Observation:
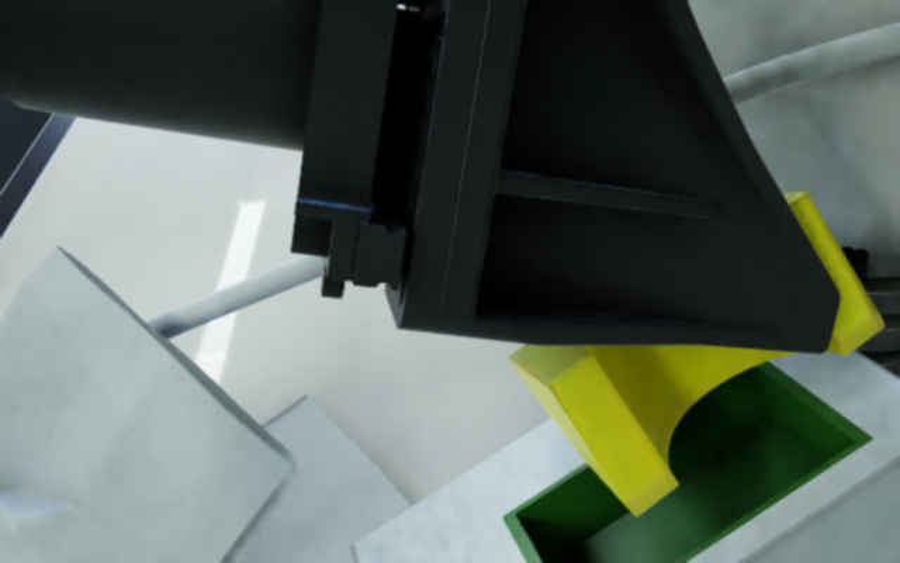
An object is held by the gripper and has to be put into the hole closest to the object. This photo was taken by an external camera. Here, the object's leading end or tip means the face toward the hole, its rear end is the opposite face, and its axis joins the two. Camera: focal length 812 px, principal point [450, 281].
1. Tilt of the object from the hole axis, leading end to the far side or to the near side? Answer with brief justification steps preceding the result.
If it were straight, the object would be seen about 47° from end-on
It's seen about 59° from end-on
Its rear end leans 59 - 47 = 12° to the far side, so its leading end points to the near side
Answer: near side

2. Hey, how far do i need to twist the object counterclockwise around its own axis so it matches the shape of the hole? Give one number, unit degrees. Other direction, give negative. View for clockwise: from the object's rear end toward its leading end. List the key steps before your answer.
Across its leading end, its midline runs from [606, 487] to [834, 312]
Matched to the hole, that would run from [604, 484] to [838, 313]
So it's rolled about 2° counterclockwise
Answer: -2

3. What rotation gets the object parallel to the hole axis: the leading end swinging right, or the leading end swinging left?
left

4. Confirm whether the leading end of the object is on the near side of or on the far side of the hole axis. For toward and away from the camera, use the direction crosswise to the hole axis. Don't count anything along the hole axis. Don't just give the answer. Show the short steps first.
Leading end at [722, 398], hole at [672, 480]
Gap along the axis ≈ 8.9 mm
Pushed straight in, it lands at [733, 427]
Its miss has a component of 28.3 px to the far side
Scale that way ≈ 3.56 px/mm
Offset = 28.3 / 3.56 = 7.9 mm
Answer: far side

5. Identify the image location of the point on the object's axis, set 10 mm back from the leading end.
[698, 361]

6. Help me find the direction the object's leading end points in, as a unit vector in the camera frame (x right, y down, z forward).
[0.56, 0.79, 0.24]

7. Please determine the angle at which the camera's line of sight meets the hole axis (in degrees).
43°

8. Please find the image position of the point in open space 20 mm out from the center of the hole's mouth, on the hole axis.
[640, 415]

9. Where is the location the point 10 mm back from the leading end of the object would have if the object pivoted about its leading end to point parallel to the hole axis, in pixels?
[708, 364]
